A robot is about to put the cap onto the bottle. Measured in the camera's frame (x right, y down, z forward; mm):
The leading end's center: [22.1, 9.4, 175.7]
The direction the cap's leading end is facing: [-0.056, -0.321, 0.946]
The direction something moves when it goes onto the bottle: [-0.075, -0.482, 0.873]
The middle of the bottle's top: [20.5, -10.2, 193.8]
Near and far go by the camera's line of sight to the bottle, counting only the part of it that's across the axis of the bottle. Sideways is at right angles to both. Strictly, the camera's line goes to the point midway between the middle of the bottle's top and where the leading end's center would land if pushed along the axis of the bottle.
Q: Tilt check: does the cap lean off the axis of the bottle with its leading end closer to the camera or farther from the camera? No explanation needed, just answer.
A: Farther
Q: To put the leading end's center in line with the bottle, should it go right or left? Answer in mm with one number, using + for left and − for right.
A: -3
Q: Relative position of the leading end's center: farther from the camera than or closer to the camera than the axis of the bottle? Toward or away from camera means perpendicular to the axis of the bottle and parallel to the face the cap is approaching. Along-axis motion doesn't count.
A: Farther
